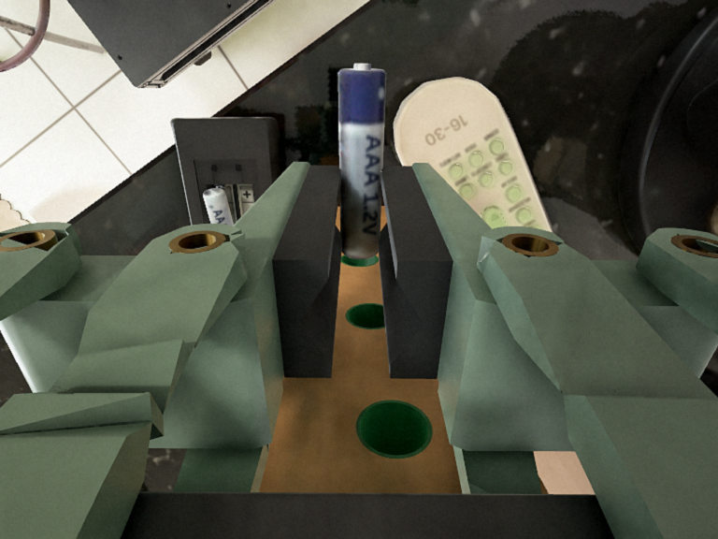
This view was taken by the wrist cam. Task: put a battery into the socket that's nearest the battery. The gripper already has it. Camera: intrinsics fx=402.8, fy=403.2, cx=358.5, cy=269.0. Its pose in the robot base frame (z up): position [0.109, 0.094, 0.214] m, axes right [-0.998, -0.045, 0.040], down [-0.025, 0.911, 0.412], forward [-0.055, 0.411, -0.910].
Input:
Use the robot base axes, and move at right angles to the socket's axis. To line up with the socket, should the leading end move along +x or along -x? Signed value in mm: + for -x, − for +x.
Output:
3

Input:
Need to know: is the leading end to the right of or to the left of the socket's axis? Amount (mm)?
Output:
3 mm left

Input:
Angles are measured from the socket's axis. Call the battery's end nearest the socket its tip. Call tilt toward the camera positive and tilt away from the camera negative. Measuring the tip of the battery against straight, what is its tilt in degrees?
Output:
-5°

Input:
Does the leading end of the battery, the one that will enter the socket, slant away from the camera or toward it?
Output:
away

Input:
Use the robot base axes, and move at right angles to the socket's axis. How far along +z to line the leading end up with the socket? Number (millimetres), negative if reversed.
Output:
1

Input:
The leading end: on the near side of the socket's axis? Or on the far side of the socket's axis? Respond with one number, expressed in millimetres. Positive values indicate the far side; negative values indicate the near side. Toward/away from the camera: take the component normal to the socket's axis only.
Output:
0

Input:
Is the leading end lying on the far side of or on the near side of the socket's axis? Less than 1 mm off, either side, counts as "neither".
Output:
neither

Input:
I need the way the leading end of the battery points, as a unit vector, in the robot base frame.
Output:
[-0.04, 1.00, -0.09]

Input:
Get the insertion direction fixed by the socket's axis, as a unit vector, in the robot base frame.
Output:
[-0.04, 1.00, 0.00]
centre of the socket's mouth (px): x=371, y=315
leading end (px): x=360, y=252
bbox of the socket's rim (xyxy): [348, 304, 394, 328]
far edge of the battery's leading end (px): x=360, y=243
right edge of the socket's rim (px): x=394, y=316
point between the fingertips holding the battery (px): x=360, y=210
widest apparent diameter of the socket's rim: 46 px
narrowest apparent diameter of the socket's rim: 24 px
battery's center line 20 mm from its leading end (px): x=361, y=177
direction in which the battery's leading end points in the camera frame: [-0.01, 0.87, 0.49]
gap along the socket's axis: 19 mm
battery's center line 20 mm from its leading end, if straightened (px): x=360, y=176
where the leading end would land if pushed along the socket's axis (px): x=359, y=314
